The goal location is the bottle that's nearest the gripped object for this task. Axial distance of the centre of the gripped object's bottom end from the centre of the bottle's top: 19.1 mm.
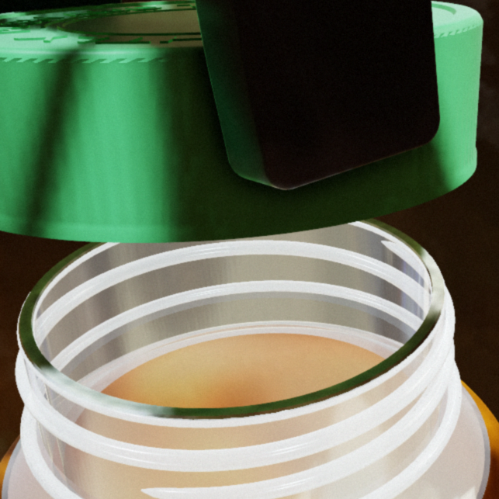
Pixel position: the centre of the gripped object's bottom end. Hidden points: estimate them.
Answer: (220, 164)

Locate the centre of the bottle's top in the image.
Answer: (238, 286)

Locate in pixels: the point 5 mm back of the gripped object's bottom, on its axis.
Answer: (217, 127)

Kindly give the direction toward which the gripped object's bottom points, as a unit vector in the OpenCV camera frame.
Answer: [0.02, 0.93, 0.35]

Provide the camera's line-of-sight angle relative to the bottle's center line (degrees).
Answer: 62

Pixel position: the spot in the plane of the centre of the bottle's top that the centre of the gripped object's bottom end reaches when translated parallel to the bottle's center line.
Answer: (234, 289)

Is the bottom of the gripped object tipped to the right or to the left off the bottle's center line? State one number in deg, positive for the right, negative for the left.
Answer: -1

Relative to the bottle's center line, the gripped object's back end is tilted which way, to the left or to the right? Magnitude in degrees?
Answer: 1° right

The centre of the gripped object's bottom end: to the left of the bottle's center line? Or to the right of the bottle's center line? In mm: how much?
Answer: 0.5 mm left

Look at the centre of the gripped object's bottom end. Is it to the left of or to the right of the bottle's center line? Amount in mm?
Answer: 0.5 mm left

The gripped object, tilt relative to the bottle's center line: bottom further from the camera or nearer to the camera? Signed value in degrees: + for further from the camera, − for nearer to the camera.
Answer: -8

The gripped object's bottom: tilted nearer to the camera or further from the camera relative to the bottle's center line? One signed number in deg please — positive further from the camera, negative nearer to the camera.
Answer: -8

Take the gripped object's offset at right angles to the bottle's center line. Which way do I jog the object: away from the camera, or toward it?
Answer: away
